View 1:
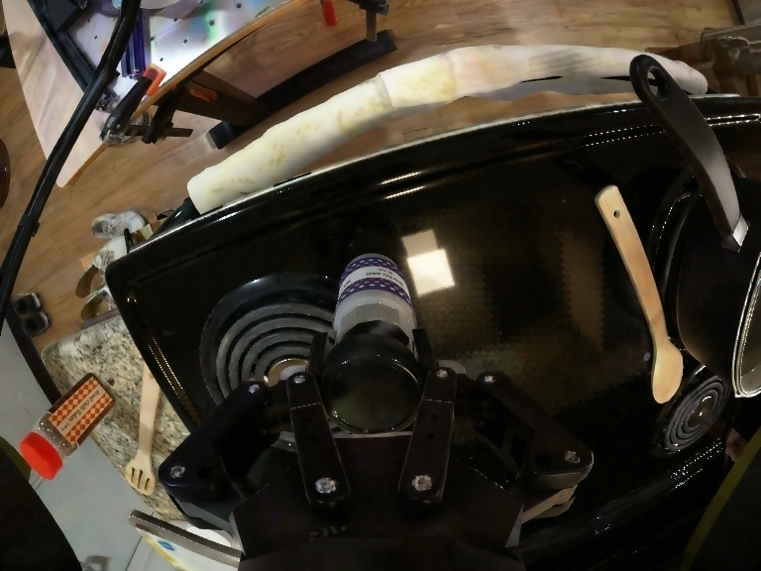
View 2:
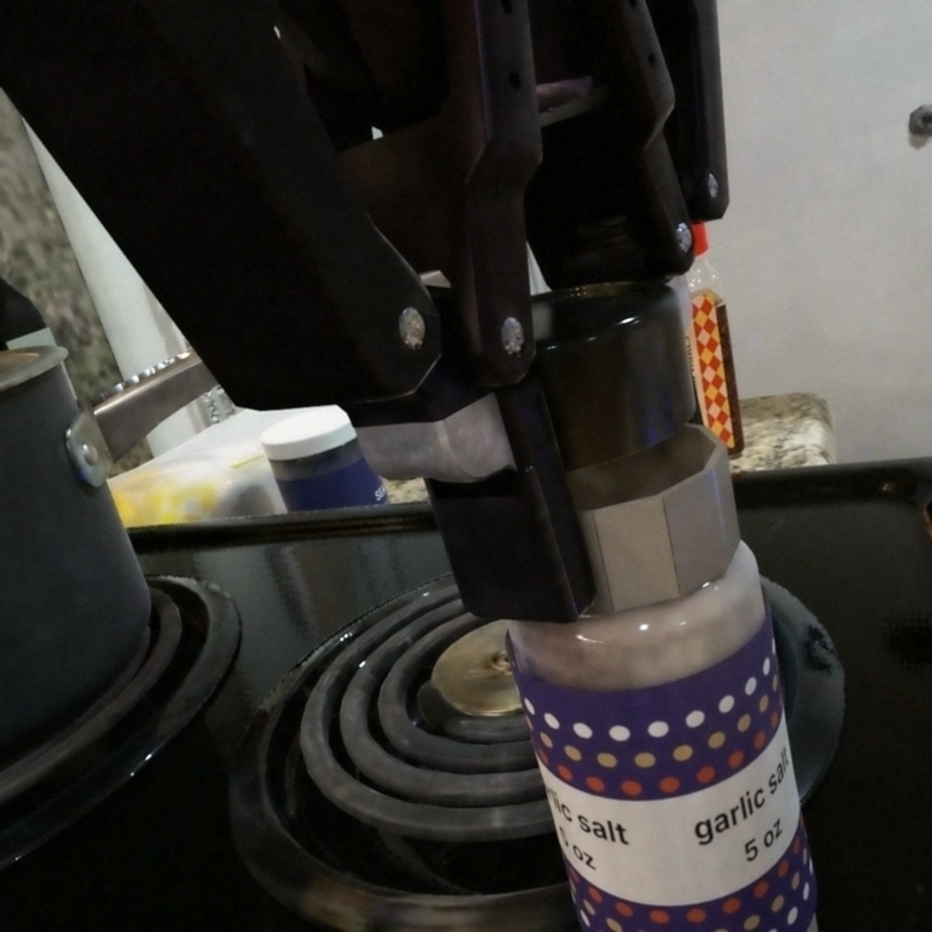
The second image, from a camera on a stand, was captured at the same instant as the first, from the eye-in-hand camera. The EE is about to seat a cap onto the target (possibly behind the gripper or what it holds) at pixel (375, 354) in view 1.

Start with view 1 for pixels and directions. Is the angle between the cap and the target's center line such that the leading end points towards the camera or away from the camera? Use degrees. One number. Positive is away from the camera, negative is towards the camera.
1
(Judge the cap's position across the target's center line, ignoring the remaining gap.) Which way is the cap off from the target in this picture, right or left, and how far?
Left, 2 mm
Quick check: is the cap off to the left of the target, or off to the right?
It's off to the left.
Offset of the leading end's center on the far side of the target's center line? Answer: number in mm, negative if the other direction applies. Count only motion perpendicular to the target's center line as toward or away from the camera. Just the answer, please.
8
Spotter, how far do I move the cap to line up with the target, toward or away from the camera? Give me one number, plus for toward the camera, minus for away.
+8 mm
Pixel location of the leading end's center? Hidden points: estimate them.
(370, 374)
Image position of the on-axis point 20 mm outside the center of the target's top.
(376, 378)
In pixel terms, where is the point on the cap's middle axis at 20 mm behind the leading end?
(371, 399)
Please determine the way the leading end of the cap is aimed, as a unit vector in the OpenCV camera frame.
[-0.04, -0.31, 0.95]
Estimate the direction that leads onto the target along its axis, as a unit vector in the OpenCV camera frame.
[-0.04, -0.33, 0.94]
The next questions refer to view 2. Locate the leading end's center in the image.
(562, 432)
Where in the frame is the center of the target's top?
(602, 463)
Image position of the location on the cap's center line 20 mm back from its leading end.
(538, 318)
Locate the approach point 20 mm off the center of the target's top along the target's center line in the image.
(578, 346)
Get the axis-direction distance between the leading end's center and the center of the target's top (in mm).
5 mm
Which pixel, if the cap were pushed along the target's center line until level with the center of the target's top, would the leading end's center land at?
(567, 456)
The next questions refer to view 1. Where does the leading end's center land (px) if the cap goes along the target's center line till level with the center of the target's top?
(370, 368)
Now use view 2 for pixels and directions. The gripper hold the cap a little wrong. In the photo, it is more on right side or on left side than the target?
Left side
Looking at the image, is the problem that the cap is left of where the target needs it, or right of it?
It's left of it.
